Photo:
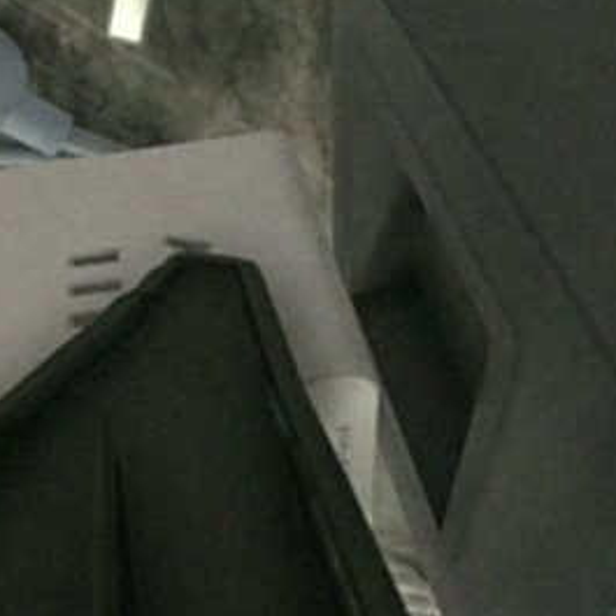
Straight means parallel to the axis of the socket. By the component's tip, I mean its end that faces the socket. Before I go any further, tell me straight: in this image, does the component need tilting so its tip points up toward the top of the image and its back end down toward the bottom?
Yes

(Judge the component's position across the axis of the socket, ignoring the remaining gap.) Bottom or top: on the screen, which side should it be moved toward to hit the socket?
top

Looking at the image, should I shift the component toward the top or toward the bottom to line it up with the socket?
Shift it toward the top of the image.

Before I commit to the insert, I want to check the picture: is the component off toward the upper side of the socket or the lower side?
It's off toward the lower side in the picture.

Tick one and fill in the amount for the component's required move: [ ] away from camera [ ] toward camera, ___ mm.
Toward camera, 6.4 mm

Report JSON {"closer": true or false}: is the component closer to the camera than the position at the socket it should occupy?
{"closer": false}

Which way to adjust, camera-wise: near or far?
Near.
